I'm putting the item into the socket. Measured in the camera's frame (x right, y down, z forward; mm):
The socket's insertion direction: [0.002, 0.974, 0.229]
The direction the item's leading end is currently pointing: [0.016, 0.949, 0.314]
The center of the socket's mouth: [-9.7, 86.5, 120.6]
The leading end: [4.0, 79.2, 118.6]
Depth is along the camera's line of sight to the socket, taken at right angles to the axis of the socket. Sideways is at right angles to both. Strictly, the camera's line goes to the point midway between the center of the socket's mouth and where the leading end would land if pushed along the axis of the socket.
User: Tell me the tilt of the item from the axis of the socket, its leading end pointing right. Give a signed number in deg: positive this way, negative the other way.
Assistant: +1
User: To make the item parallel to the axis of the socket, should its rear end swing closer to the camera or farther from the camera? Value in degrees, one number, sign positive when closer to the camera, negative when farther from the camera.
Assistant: -5
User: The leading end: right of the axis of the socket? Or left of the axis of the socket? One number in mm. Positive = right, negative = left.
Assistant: +13.7
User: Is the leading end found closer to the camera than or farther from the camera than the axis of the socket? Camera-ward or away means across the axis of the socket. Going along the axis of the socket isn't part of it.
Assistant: closer
